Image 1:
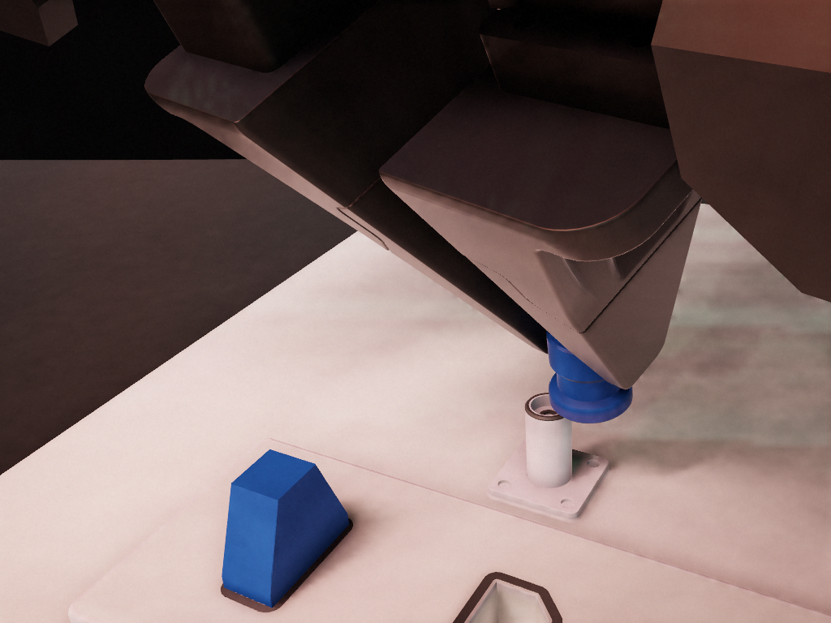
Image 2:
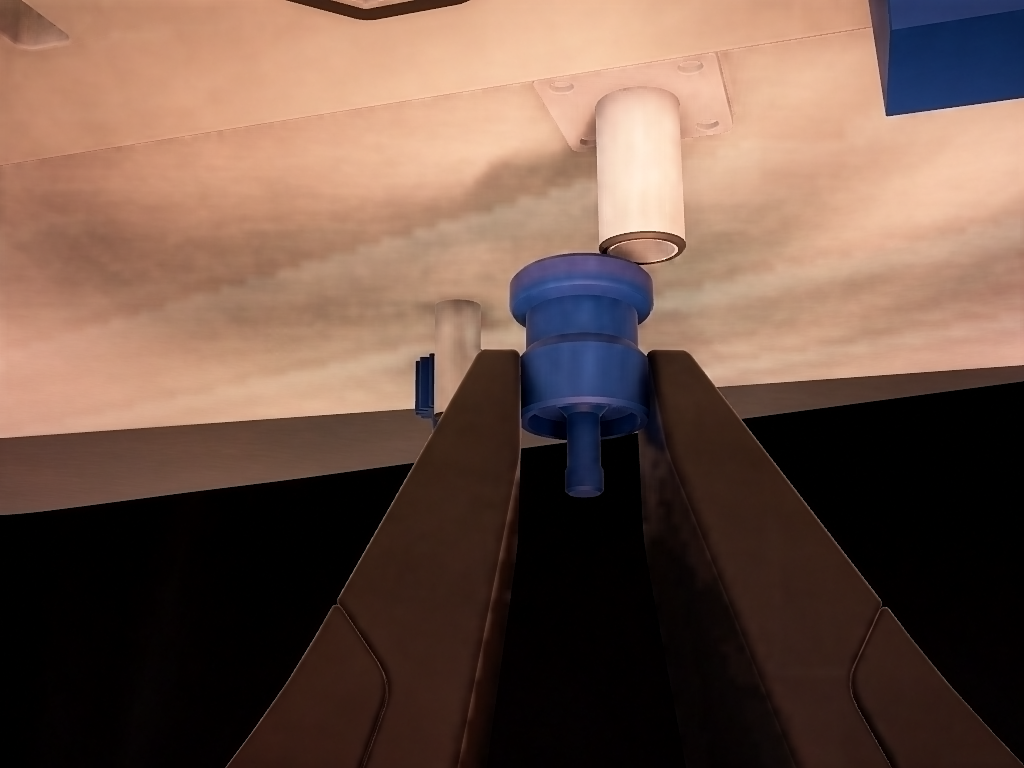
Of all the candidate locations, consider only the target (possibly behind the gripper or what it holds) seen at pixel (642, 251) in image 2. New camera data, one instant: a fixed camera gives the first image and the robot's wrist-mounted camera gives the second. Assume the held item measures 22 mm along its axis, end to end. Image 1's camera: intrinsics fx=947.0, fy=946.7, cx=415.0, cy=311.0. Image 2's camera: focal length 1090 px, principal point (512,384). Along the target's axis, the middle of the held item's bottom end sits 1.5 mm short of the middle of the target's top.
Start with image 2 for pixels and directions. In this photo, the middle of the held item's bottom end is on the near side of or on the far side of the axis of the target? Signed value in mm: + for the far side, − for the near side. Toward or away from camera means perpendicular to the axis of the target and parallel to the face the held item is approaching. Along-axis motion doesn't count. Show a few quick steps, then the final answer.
Image 2: leading end at (580,282), target at (642,251)
Image 1: leading end at (590,398), target at (548,404)
Let g be the gap along the axis, d the offset away from image 2's camera, and s the offset to the right in image 2
s ≈ -6.2 mm
In image 2 it looks 2.8 mm out along the axis: 0.94 g + 0.33 d + 0.01 s = 2.8
In image 1 it looks 7.4 mm across the axis (right is positive): 0.59 d - 0.81 s = 7.4
Solving: g = 1.6 mm, d = 4.0 mm
Final answer: 4.0
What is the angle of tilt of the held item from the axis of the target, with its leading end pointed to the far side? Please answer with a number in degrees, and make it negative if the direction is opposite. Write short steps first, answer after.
Leading end at (580,282)
20 mm back along its center line: (584,475)
If it were straight, that would be at (585,479)
The difference has a component of 3.3 px to the near side
At about 1.48 px/mm, that's 3.3 / 1.48 = 2.2 mm
Its tail end leans asin(2.2 / 20) = 6° that way, so its leading end points to the far side
Final answer: 6
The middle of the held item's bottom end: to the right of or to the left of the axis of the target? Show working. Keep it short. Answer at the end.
Leading end at (580,282), target at (642,251)
Gap along the axis ≈ 1.5 mm
Pushed straight on, it lands at (580,268)
Its miss has a component of 62.5 px left
Scale that way ≈ 10.13 px/mm
Offset = 62.5 / 10.13 = 6.2 mm
Final answer: left
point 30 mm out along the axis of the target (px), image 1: (546,251)
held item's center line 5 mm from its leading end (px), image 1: (589,375)
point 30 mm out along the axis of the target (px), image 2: (653,564)
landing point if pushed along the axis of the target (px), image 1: (590,405)
